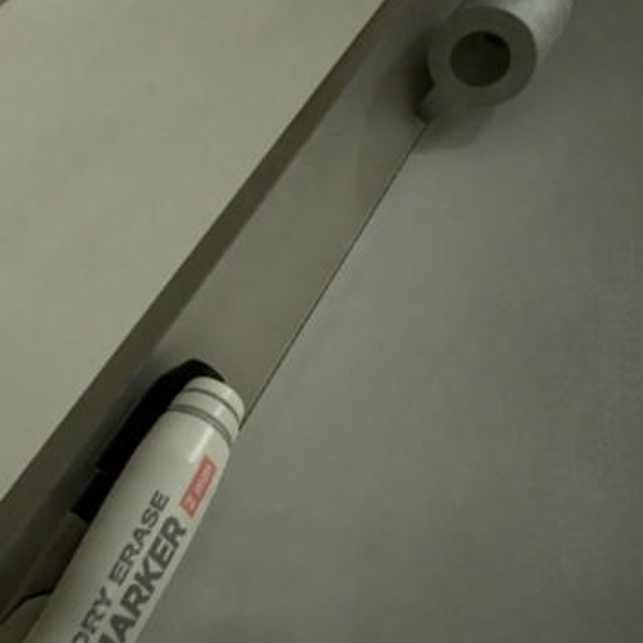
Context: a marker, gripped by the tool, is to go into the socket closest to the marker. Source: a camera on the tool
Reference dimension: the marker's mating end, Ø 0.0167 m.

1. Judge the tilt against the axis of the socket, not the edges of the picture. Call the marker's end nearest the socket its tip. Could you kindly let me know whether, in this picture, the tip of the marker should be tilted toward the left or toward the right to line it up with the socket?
The tip should be tilted toward the right.
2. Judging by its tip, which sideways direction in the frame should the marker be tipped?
Right
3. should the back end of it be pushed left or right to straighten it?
left
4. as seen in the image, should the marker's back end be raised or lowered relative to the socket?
it should be lowered.
